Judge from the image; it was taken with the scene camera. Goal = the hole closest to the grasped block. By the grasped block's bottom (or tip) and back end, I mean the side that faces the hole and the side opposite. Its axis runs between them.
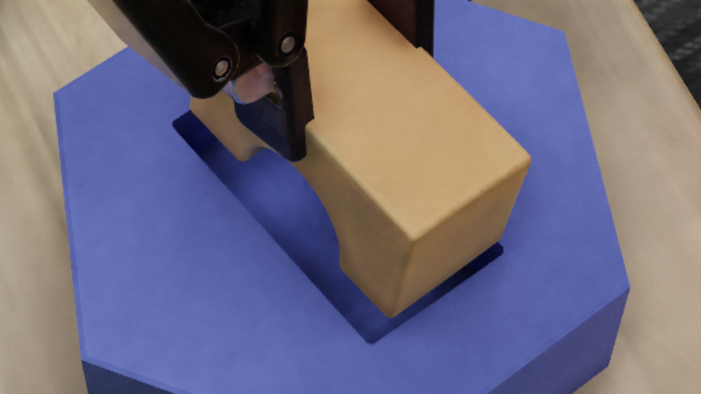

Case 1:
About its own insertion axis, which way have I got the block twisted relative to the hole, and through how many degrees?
Counterclockwise, through 3 degrees.
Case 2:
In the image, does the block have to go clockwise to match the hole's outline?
Yes.
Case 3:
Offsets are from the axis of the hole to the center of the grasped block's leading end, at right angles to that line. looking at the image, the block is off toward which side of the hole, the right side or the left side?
the right side
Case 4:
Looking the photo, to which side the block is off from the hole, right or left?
Right
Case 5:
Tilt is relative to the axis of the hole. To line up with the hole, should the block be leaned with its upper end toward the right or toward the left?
Its upper end should be leaned toward the left.
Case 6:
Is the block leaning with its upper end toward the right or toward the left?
Its upper end is leaning toward the right.
